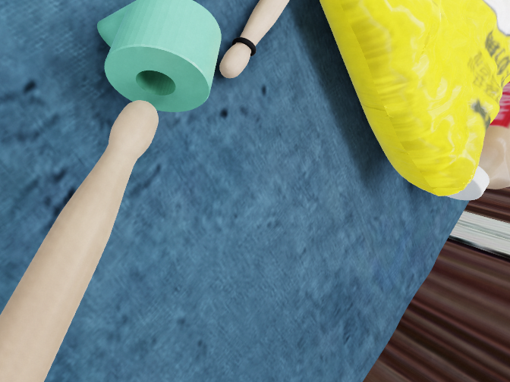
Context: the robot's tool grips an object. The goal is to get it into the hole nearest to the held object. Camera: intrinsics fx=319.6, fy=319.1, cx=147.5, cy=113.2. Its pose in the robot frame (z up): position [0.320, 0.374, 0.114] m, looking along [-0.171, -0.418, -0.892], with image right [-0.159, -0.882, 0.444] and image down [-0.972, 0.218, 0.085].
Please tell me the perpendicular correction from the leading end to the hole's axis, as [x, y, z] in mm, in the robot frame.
[0.6, -0.2, 1.6]
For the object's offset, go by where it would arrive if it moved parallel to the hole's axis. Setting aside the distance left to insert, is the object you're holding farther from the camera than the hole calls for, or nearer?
Farther
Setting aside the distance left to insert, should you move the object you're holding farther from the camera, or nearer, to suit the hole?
Nearer
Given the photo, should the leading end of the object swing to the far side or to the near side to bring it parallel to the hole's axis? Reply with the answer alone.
Near side
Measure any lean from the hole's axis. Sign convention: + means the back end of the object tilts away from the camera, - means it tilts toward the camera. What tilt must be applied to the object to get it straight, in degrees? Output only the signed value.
+8
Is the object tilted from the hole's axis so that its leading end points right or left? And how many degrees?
8 degrees right
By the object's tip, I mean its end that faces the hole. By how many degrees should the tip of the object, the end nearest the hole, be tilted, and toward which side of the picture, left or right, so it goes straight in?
8° to the left
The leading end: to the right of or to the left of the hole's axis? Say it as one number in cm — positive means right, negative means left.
-0.06
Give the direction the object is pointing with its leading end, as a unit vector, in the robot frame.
[0.55, -0.72, -0.42]
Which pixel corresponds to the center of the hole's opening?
x=155, y=83
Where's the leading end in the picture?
x=146, y=105
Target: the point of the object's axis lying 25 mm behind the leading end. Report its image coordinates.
x=114, y=167
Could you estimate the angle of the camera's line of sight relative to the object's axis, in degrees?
53
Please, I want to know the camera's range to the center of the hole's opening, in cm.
11.0 cm
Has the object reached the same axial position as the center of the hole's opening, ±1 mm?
No
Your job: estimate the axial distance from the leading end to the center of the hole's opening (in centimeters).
0.85
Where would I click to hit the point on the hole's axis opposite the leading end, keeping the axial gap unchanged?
x=149, y=103
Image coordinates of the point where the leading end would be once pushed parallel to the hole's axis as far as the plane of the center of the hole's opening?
x=153, y=85
